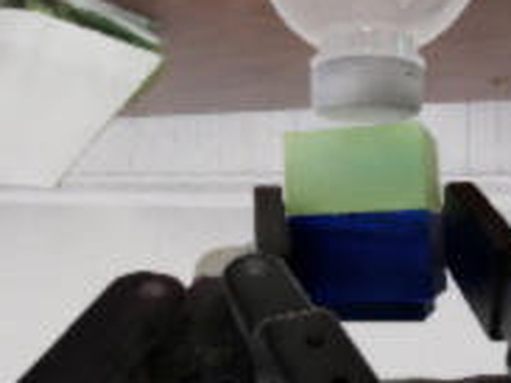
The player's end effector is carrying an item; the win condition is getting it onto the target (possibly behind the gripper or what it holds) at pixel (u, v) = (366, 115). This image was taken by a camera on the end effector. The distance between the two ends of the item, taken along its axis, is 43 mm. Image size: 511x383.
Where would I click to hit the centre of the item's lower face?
(364, 136)
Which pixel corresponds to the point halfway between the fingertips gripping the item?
(360, 216)
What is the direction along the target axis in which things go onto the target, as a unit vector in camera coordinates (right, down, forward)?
[0.04, -0.99, 0.15]
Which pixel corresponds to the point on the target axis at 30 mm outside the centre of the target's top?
(363, 234)
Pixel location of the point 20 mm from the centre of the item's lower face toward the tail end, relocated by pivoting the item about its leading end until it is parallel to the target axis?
(362, 218)
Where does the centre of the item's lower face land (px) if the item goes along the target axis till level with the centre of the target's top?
(364, 111)
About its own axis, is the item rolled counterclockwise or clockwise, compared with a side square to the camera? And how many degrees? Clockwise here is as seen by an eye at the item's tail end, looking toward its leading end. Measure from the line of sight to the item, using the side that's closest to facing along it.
counterclockwise, 12 degrees
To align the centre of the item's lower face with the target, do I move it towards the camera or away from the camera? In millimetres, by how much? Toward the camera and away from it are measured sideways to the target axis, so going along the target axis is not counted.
Can't tell exactly from this view: somewhere between 2.0 mm away and 18.0 mm away. A closer look or another angle would help.
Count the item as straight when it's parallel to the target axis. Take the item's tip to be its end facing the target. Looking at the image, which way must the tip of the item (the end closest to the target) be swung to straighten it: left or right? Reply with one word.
right
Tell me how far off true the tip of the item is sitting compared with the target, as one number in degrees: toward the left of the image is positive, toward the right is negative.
4°
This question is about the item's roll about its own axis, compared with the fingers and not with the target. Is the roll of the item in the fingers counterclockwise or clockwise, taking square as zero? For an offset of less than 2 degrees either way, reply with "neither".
counterclockwise
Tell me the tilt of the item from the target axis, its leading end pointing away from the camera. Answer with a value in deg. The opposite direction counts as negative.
0
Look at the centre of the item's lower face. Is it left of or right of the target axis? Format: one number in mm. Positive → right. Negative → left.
-0.4
